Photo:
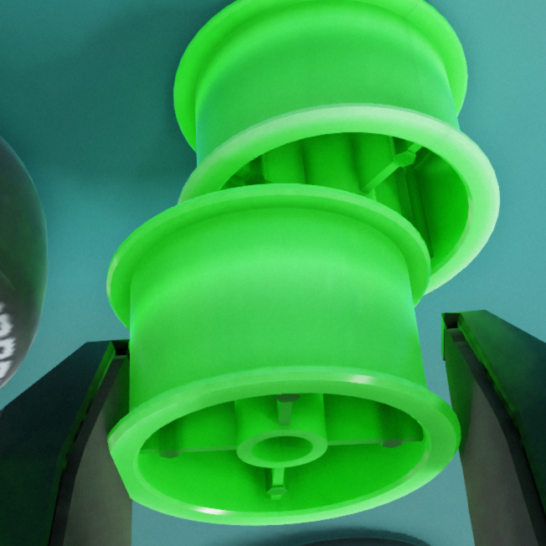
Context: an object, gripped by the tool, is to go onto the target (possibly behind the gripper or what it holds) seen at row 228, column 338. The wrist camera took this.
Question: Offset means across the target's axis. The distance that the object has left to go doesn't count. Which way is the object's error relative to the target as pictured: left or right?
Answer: Left
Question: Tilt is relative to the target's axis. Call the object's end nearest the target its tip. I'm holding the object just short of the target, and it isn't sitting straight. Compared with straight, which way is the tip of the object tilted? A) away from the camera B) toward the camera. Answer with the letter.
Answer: B
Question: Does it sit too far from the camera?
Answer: Yes.
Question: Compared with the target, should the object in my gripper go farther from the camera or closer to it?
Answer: It should go closer to the camera.
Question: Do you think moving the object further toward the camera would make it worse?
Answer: No
